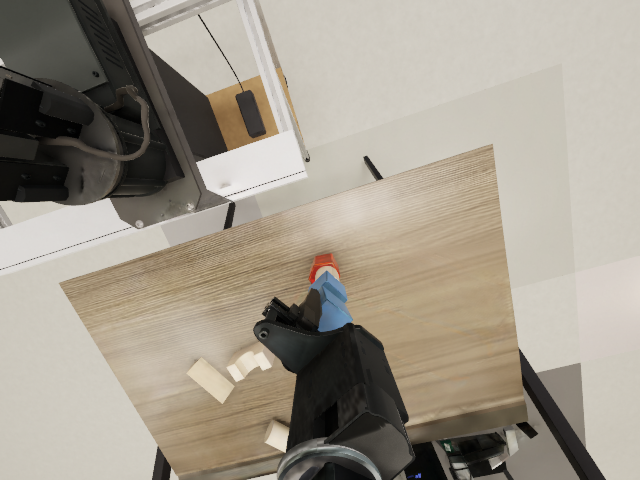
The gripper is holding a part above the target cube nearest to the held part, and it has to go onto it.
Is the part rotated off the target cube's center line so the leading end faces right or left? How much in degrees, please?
8° left

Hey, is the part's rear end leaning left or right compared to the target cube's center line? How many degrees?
8° right

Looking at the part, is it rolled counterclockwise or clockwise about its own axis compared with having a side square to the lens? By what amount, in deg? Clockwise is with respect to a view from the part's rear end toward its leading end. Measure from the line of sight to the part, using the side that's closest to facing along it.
33° counterclockwise

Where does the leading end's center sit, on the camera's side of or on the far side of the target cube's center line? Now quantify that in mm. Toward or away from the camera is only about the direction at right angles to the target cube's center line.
2.7 mm to the far side

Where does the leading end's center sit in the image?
(323, 306)

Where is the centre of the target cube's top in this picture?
(327, 300)

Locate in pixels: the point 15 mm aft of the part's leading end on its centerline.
(325, 314)

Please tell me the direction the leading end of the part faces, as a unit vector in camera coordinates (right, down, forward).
[-0.12, -0.16, 0.98]

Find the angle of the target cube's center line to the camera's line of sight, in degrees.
29

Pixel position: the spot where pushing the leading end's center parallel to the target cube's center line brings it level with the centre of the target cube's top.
(323, 303)

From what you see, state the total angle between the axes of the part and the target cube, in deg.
9
